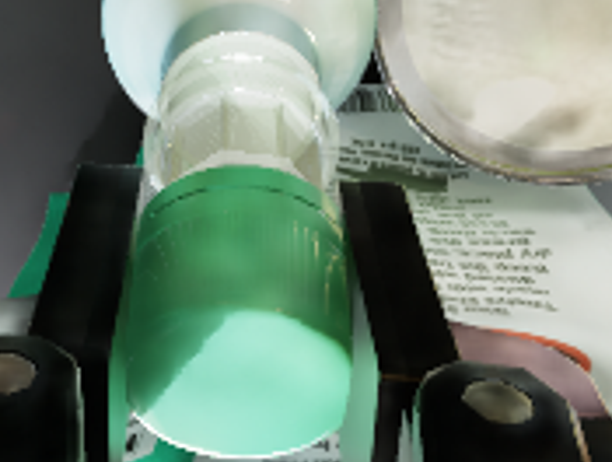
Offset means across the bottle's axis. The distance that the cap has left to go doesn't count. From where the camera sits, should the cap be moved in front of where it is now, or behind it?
behind
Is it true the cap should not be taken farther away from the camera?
No
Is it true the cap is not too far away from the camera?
Yes
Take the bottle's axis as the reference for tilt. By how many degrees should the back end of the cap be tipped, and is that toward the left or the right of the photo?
2°, toward the right.
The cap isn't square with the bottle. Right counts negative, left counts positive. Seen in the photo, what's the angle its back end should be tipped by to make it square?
-2°
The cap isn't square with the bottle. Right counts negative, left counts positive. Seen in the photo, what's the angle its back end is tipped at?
2°
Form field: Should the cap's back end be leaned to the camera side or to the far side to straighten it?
The back end should be leaned 12° to the camera side.
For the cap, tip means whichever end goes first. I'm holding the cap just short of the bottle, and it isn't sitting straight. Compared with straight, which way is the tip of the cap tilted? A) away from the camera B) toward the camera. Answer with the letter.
B
